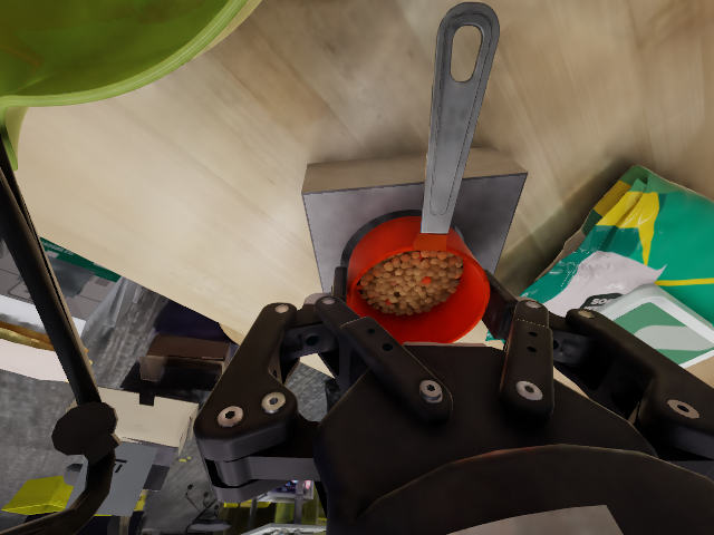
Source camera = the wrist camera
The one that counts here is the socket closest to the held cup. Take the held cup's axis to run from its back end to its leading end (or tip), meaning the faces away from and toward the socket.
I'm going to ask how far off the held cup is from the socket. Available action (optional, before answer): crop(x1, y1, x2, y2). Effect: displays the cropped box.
crop(290, 160, 500, 370)
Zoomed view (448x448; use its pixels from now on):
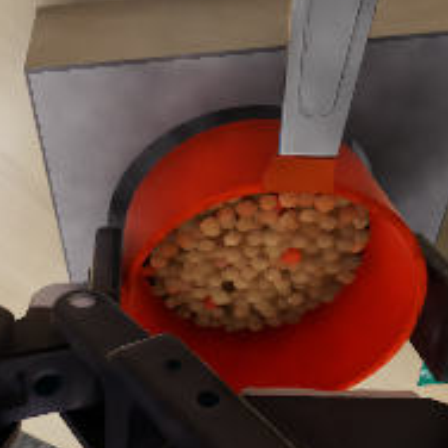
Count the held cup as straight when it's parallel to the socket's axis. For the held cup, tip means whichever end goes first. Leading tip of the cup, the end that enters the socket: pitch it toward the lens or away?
Toward the lens
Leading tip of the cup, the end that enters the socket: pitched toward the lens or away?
Away
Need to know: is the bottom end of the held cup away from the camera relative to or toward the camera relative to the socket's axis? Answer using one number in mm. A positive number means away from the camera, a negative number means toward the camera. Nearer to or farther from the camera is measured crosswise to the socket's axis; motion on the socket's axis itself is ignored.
-0.7
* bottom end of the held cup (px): [249, 233]
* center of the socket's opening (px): [240, 223]
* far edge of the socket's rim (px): [264, 307]
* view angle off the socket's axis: 42°
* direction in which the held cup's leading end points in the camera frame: [-0.01, -0.57, 0.82]
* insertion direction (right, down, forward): [-0.05, -0.65, 0.76]
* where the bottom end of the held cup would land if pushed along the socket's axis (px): [245, 219]
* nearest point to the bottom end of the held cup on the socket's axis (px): [244, 237]
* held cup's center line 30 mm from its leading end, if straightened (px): [272, 312]
